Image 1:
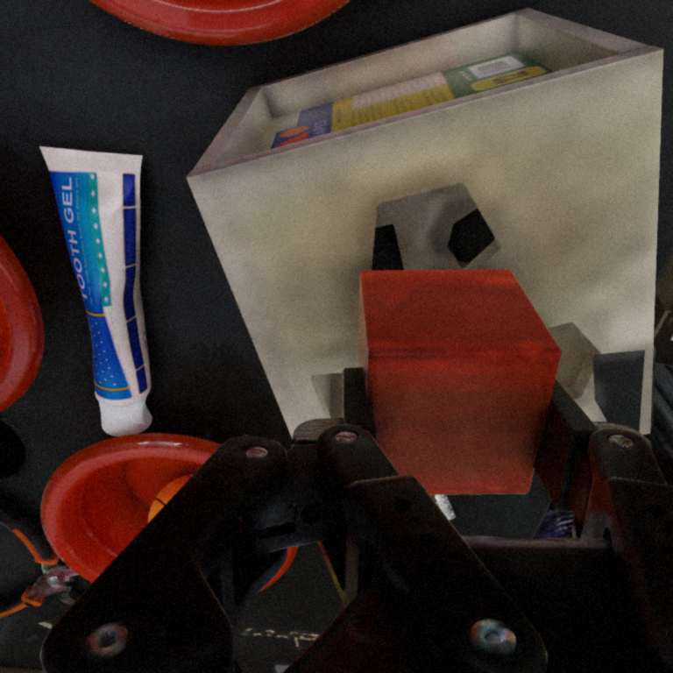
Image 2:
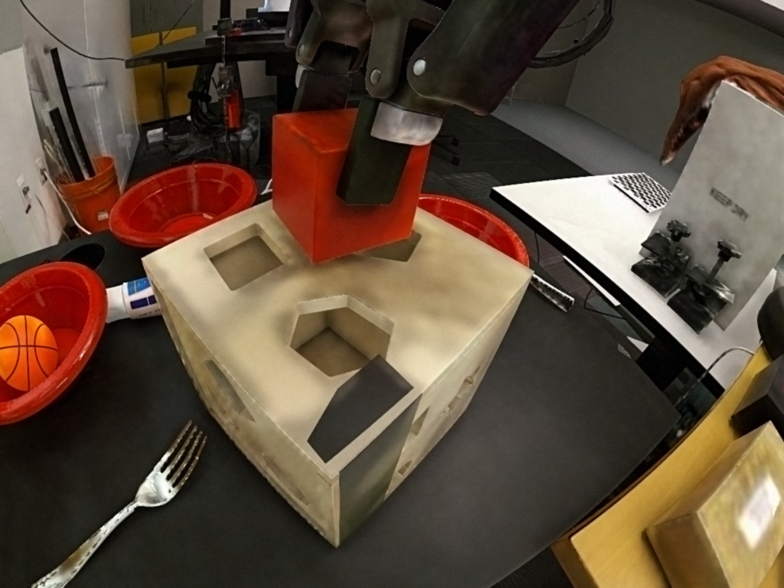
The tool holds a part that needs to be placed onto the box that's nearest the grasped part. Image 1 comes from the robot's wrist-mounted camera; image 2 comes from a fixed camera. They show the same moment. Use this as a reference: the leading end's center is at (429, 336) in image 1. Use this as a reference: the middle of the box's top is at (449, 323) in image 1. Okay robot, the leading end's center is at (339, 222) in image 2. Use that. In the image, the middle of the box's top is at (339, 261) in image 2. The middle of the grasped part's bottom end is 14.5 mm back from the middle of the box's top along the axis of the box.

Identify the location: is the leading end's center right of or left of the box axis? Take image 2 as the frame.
Left
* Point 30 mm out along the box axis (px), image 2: (342, 204)
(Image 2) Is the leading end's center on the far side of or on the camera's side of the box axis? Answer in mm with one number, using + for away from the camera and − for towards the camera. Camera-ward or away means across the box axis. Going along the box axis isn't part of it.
10.0
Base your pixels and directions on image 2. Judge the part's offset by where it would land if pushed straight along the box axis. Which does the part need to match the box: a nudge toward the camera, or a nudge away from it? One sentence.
It needs a nudge toward the camera.
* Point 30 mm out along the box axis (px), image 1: (465, 375)
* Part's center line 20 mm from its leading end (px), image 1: (439, 371)
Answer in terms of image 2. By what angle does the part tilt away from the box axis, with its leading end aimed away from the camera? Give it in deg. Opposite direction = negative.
-0.2
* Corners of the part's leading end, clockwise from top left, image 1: (359, 269), (511, 268), (490, 394), (357, 395)
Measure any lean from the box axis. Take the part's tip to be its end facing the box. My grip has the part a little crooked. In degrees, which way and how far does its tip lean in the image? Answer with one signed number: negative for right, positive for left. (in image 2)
2.0°
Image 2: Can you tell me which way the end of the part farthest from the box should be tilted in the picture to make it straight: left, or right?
Left
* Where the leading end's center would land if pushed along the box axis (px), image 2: (337, 248)
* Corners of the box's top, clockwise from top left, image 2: (140, 258), (345, 169), (535, 270), (333, 481)
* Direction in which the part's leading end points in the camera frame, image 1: [-0.01, -0.52, 0.85]
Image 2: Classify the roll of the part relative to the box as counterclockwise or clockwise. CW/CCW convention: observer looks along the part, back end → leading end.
Clockwise
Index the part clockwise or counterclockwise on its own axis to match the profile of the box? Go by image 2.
Counterclockwise
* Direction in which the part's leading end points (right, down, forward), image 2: [-0.16, 0.73, 0.67]
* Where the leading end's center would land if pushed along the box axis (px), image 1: (424, 312)
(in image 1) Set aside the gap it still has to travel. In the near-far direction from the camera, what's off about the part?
It's too near the camera.
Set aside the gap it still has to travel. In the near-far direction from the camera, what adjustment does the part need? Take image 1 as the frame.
Move it farther from the camera.
